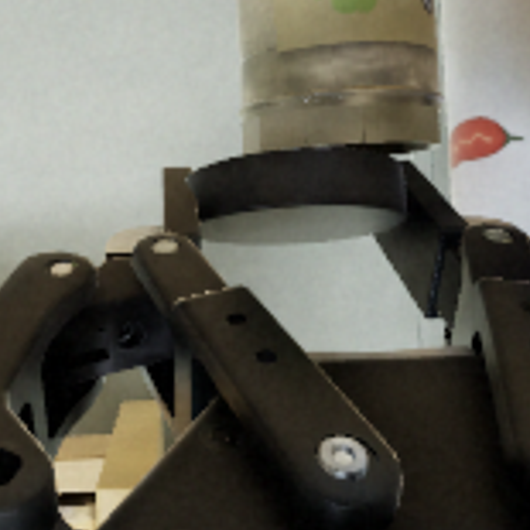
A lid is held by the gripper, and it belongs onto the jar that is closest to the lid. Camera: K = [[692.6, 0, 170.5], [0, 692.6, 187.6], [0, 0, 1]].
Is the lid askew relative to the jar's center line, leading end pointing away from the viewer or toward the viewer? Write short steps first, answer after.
If it were straight, the lid would be seen about 87° from end-on
It's seen about 76° from end-on
Its tail end leans 87 - 76 = 11° toward the viewer, so its leading end points away from the viewer
Answer: Away
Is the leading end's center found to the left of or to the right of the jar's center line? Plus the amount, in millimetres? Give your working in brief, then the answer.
Leading end at (290, 179), jar at (339, 152)
Gap along the axis ≈ 5.5 mm
Pushed straight on, it lands at (289, 155)
Its miss has a component of 49.9 px to the left
Scale that way ≈ 4.39 px/mm
Offset = 49.9 / 4.39 = 11.4 mm
Answer: Left, 11.4 mm
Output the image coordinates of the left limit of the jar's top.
(244, 158)
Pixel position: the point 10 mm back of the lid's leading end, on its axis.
(293, 220)
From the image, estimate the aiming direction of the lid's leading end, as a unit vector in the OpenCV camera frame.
[-0.03, -0.97, 0.24]
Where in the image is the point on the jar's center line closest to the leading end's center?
(340, 176)
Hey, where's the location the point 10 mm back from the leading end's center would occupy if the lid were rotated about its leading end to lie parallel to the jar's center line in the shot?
(292, 221)
